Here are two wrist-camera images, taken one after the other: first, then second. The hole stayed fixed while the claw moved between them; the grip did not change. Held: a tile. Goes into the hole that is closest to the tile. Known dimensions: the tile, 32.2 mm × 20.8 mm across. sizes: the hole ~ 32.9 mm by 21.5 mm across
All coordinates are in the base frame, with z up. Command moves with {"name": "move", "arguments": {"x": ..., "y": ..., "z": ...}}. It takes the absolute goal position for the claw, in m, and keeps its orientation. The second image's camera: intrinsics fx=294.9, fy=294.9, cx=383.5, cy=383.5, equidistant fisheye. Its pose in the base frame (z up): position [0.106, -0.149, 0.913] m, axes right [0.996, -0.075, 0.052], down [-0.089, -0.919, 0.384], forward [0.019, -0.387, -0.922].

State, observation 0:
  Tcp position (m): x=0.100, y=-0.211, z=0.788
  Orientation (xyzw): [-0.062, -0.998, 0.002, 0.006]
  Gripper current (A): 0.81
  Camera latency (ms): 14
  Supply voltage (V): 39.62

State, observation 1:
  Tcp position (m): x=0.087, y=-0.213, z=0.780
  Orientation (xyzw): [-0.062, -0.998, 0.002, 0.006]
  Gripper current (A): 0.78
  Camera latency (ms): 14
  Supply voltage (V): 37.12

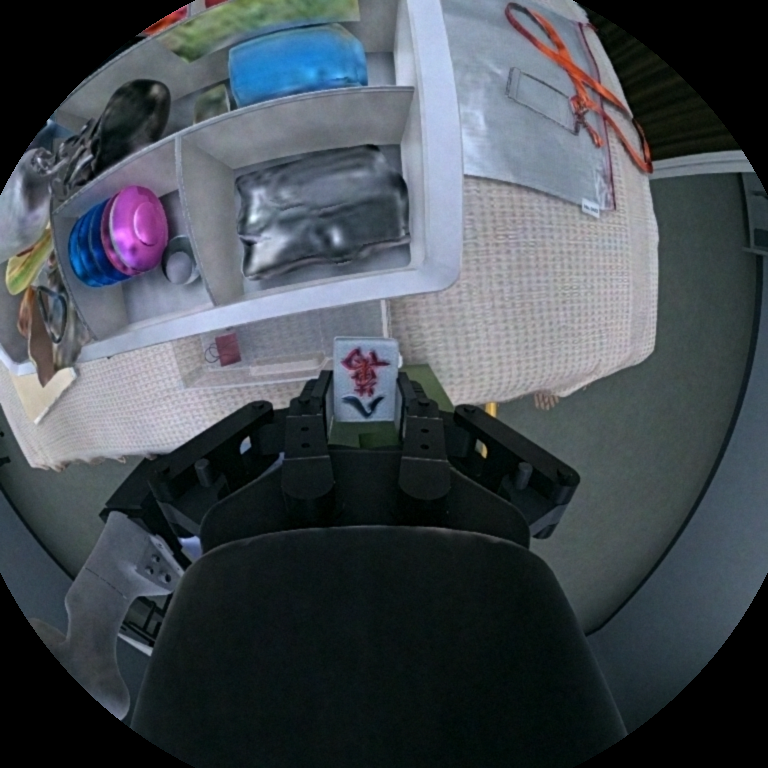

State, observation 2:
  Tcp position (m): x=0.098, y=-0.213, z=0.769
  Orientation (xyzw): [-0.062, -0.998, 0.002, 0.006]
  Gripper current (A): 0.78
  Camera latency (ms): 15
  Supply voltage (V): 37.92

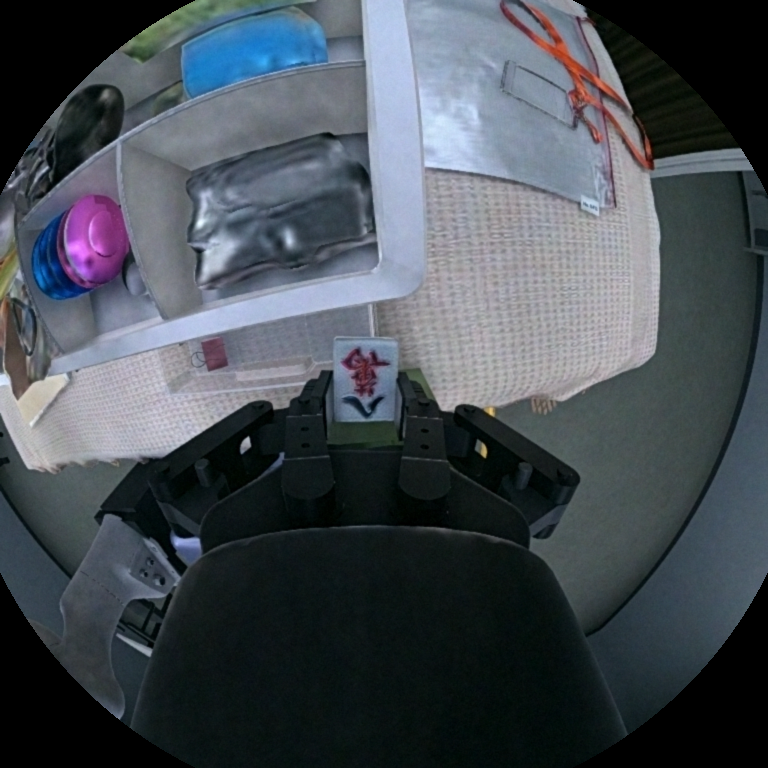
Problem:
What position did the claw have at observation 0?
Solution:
x=0.100, y=-0.211, z=0.788
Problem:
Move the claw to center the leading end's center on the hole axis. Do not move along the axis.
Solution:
{"name": "move", "arguments": {"x": 0.098, "y": -0.213, "z": 0.769}}
